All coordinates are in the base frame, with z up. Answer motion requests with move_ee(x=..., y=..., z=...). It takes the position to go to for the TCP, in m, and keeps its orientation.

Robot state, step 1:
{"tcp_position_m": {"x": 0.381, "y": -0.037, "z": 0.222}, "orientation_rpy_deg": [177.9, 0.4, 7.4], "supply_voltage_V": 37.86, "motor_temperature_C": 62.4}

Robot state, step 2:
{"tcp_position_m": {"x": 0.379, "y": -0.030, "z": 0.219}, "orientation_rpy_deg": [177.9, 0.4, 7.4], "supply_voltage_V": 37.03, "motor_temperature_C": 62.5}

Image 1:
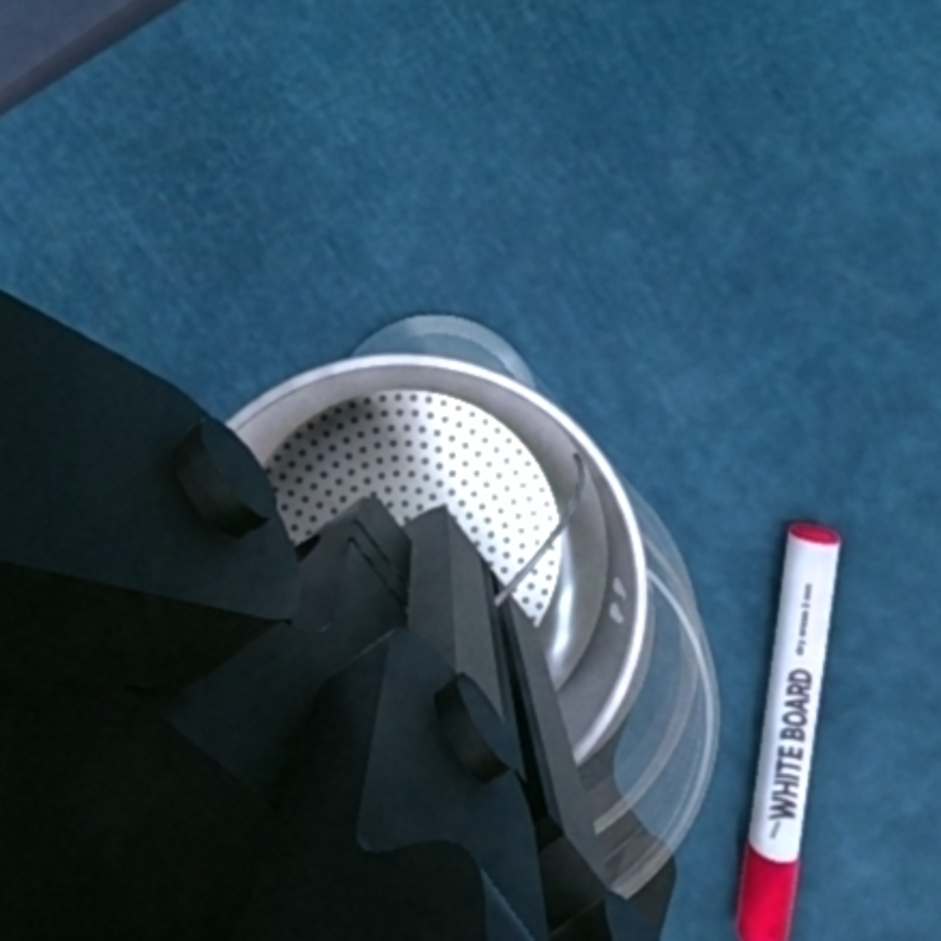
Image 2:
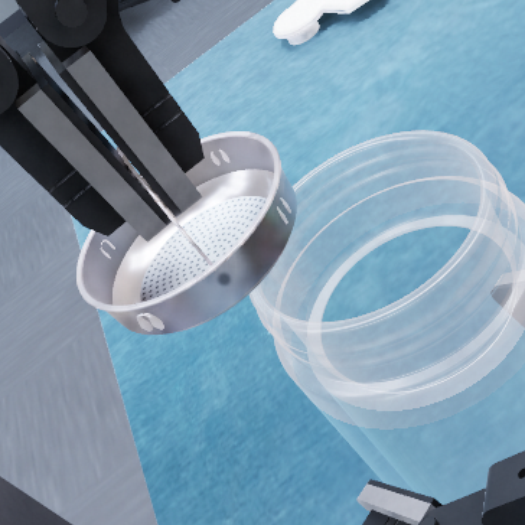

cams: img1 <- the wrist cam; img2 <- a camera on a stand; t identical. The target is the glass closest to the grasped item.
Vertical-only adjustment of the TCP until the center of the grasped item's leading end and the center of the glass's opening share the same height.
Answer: move_ee(x=0.379, y=-0.030, z=0.206)
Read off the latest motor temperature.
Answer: 62.5 C
